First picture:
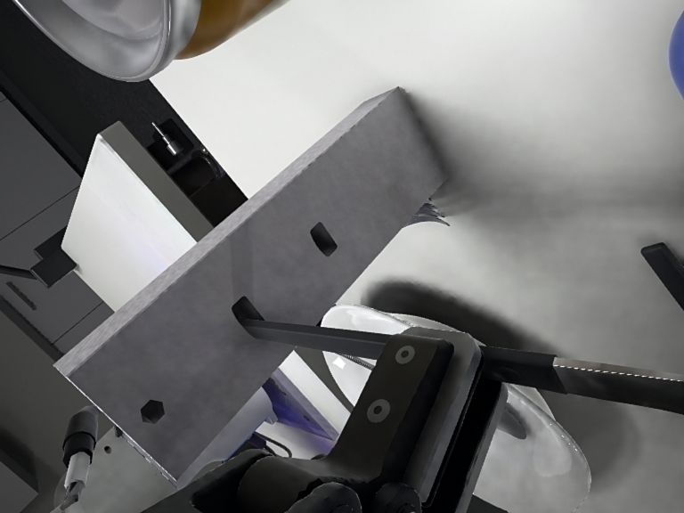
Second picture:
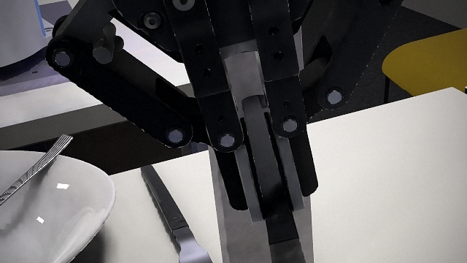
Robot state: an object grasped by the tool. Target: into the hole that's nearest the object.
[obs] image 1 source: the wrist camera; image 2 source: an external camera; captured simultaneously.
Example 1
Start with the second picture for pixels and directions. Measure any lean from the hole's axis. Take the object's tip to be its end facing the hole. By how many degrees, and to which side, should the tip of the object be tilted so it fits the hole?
7° to the left

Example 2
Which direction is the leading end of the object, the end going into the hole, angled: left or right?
right

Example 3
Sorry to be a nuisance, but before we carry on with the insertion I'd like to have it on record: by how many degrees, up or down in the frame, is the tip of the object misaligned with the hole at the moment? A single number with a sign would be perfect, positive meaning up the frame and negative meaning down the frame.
+8°

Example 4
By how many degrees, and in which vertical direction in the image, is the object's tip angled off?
8° up

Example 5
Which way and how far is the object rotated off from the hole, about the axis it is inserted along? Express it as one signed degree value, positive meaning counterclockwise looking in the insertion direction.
+9°

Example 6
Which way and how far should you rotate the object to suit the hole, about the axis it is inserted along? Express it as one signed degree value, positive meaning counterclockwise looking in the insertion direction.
-9°

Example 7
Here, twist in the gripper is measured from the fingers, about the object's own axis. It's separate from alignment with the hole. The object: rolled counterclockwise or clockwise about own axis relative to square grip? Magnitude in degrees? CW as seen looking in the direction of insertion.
Counterclockwise, 1°

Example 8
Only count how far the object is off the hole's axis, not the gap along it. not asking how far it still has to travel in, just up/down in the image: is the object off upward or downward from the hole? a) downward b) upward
b

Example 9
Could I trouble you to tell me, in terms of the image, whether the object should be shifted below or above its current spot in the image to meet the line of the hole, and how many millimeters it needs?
Below, 3 mm
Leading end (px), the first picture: (248, 328)
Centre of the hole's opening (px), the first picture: (247, 316)
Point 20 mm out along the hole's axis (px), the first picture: (274, 319)
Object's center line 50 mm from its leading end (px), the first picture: (350, 344)
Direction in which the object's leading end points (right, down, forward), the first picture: [-0.74, 0.00, 0.68]
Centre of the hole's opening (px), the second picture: (255, 102)
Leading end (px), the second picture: (250, 98)
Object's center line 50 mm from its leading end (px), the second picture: (262, 152)
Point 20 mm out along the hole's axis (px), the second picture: (265, 117)
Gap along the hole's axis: 2 mm
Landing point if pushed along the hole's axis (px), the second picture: (249, 97)
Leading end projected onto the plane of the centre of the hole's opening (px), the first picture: (245, 328)

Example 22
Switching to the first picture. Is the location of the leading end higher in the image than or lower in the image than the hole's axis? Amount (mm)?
Lower, 5 mm

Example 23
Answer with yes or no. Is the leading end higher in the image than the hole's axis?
No
